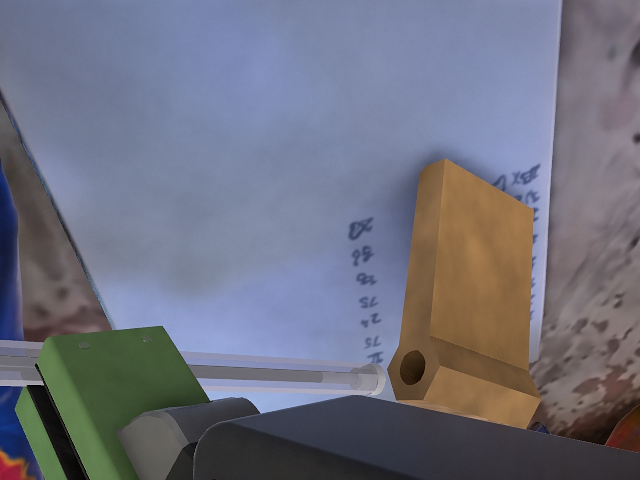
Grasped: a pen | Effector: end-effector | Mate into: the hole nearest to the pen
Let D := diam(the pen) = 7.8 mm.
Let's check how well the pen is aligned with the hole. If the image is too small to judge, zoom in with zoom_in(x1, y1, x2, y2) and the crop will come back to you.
zoom_in(240, 260, 460, 480)
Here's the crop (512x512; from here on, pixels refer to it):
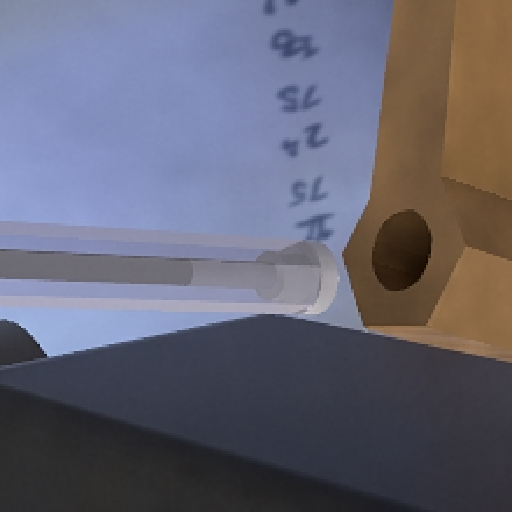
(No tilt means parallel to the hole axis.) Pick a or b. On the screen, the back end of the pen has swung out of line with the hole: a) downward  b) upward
a
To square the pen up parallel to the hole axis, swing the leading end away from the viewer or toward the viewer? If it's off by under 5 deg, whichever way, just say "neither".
neither
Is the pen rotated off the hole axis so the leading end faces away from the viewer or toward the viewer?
Away
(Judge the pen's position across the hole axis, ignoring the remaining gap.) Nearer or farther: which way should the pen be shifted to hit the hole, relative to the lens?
Farther
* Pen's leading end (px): x=318, y=277
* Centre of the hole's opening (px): x=401, y=250
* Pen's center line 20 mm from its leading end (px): x=169, y=271
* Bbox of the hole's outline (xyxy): [371, 210, 432, 291]
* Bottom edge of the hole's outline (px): x=390, y=291
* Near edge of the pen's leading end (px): x=342, y=285
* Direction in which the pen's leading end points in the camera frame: [0.79, 0.16, 0.59]
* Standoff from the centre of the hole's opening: 14.7 mm
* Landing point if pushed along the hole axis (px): x=414, y=305
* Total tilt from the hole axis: 10 deg
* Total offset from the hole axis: 7.0 mm
